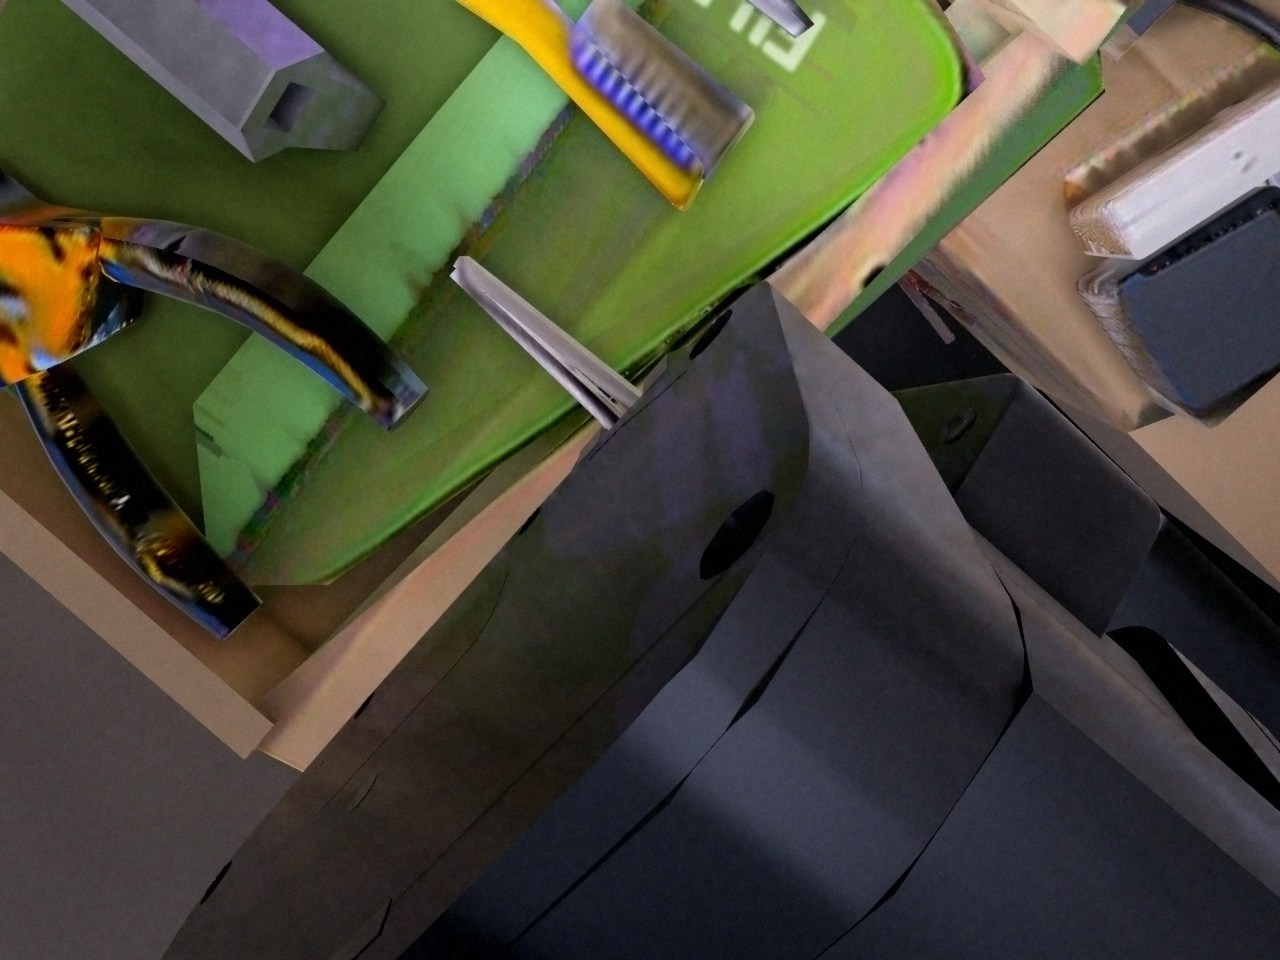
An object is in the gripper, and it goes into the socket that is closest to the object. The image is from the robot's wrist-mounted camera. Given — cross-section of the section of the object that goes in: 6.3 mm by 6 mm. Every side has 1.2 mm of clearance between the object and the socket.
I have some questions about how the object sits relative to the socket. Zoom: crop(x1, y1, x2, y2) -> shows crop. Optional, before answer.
crop(190, 0, 600, 410)
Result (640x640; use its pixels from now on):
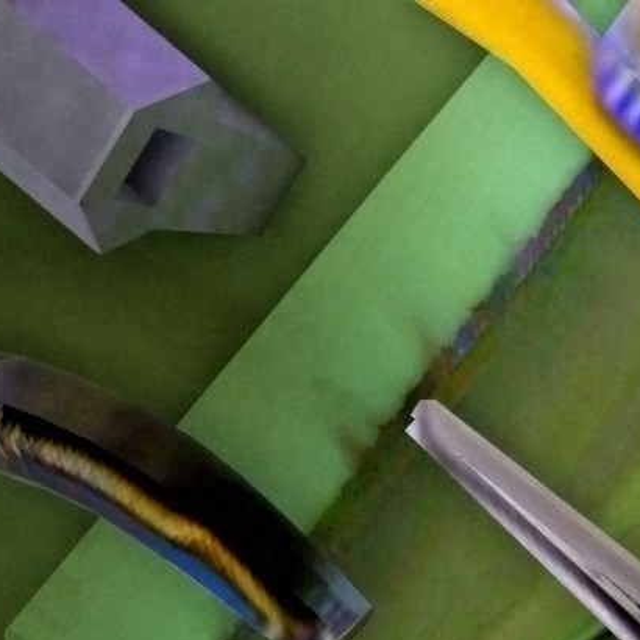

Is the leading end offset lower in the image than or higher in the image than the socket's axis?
Lower

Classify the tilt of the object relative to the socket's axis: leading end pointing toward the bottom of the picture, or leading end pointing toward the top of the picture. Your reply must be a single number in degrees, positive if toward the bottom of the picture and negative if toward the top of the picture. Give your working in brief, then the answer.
Leading end at (418, 413)
20 mm back along its center line: (556, 531)
If it were straight, that would be at (557, 530)
The difference has a component of 1.0 px toward the bottom of the picture
At about 9.02 px/mm, that's 1.0 / 9.02 = 0.1 mm
Its rear end leans asin(0.1 / 20) = 0° that way
Answer: 0

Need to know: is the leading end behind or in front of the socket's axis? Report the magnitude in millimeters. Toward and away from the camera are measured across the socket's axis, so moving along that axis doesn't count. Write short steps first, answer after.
Leading end at (418, 413), socket at (155, 168)
Gap along the axis ≈ 34.4 mm
Pushed straight in, it lands at (177, 209)
Its miss has a component of 42.5 px away from the viewer
Scale that way ≈ 4.43 px/mm
Offset = 42.5 / 4.43 = 9.6 mm
Answer: Behind, 9.6 mm

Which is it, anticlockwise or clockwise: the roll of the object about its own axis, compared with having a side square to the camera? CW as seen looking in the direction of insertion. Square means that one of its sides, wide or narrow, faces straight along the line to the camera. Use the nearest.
Anticlockwise

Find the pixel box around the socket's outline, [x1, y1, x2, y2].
[112, 127, 196, 207]

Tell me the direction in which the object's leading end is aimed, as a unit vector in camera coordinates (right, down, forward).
[-0.76, -0.65, -0.05]

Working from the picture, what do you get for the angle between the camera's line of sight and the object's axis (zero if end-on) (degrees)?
77 degrees
